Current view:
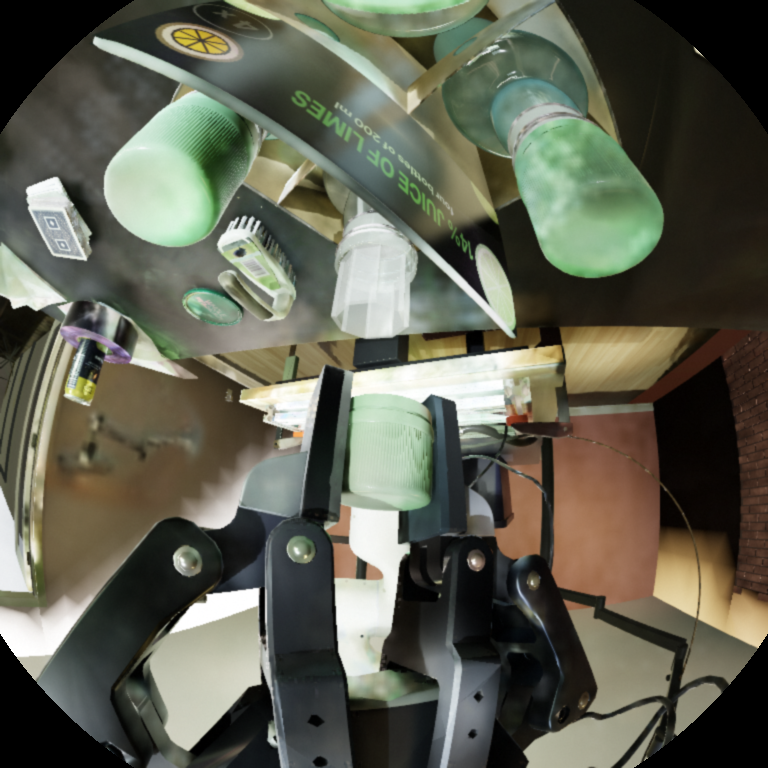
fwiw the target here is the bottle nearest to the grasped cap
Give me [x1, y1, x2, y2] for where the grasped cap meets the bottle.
[170, 230, 510, 570]
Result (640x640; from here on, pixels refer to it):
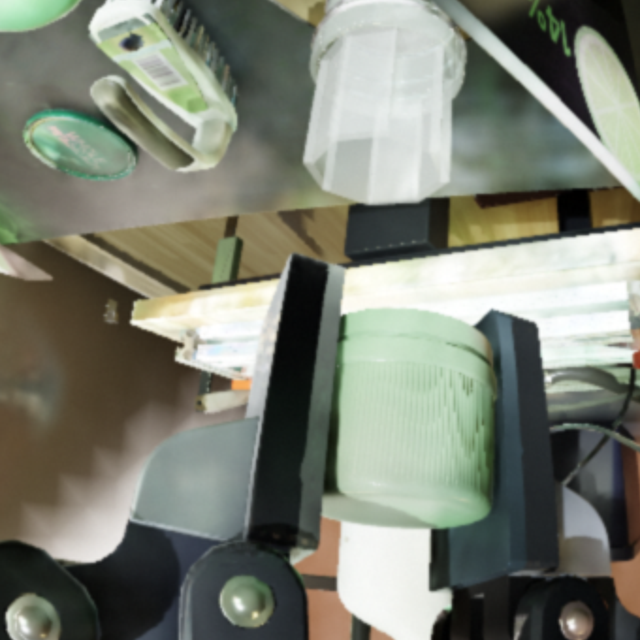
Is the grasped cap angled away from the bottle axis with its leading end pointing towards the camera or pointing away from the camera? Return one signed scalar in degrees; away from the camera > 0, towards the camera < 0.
13
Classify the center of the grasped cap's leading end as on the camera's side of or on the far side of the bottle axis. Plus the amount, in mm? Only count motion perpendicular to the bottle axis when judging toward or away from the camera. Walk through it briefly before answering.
Leading end at (403, 352), bottle at (377, 171)
Gap along the axis ≈ 23.2 mm
Pushed straight on, it lands at (412, 204)
Its miss has a component of 30.2 px away from the camera
Scale that way ≈ 3.33 px/mm
Offset = 30.2 / 3.33 = 9.1 mm
So: far side, 9.1 mm
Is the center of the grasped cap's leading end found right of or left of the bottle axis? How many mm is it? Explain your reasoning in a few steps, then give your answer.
Leading end at (403, 352), bottle at (377, 171)
Gap along the axis ≈ 23.2 mm
Pushed straight on, it lands at (412, 204)
Its miss has a component of 37.4 px right
Scale that way ≈ 6.83 px/mm
Offset = 37.4 / 6.83 = 5.5 mm
So: right, 5.5 mm
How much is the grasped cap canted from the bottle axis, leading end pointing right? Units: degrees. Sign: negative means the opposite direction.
1
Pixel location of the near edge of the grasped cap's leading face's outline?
(409, 306)
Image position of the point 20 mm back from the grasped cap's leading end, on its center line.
(392, 492)
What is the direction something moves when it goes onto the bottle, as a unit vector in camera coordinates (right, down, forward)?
[0.06, -0.94, 0.34]
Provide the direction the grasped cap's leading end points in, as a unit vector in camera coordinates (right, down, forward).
[0.06, -0.84, 0.54]
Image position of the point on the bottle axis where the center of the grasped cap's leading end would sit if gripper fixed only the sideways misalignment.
(362, 331)
